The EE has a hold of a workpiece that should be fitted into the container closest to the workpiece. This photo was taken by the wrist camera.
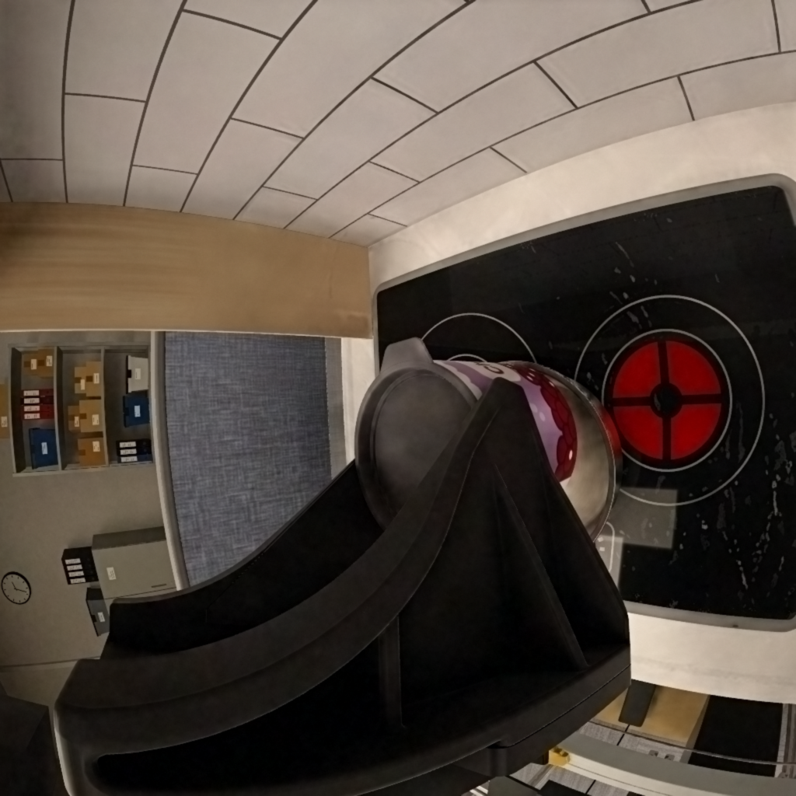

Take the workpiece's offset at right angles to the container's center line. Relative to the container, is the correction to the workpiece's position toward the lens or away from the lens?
Away from the lens
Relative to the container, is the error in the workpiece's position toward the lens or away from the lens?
Toward the lens
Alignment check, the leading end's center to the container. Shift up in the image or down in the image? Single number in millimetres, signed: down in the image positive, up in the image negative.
13.3
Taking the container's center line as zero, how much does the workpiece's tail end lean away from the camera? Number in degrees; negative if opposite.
0
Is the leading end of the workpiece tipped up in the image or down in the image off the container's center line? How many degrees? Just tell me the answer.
0°
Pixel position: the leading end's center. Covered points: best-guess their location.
(507, 440)
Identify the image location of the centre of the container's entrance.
(510, 471)
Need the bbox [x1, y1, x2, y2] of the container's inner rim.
[434, 365, 609, 569]
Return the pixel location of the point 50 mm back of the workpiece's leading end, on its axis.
(422, 459)
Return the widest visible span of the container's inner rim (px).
205 px
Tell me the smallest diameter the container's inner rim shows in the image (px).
172 px
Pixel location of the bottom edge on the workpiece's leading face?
(526, 513)
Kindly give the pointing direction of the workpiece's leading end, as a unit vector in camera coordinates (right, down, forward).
[0.75, -0.04, 0.66]
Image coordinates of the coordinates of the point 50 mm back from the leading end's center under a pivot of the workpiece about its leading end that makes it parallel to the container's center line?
(423, 458)
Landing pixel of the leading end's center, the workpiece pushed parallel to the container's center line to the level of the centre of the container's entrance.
(519, 437)
